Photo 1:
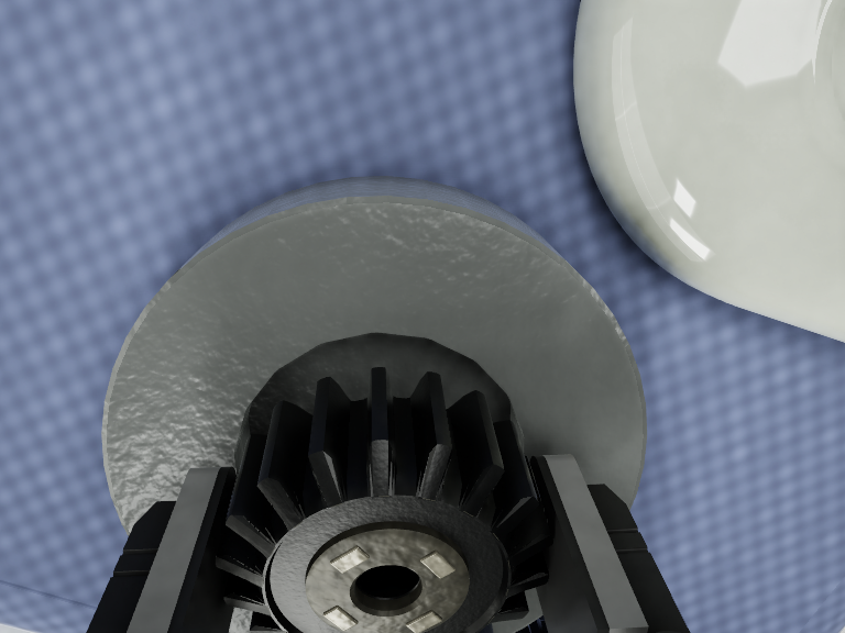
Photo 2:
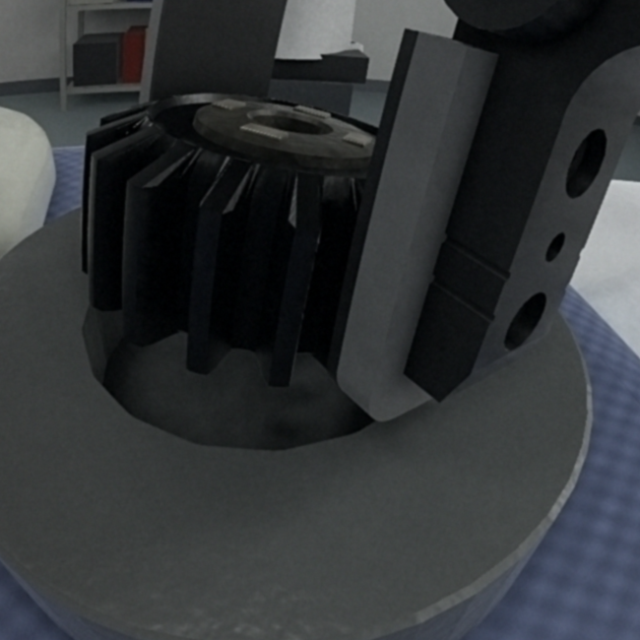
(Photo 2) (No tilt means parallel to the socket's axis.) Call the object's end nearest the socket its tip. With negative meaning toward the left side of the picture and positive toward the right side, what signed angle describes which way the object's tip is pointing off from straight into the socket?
-7°
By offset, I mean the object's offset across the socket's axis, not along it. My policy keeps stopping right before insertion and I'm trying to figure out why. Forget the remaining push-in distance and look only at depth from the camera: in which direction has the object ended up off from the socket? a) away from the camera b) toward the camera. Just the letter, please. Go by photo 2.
a
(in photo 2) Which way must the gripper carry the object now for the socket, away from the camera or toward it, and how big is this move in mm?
Toward the camera, 0.7 mm.
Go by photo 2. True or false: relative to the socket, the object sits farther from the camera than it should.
True
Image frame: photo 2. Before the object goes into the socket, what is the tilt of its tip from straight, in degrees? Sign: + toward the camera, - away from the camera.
+5°
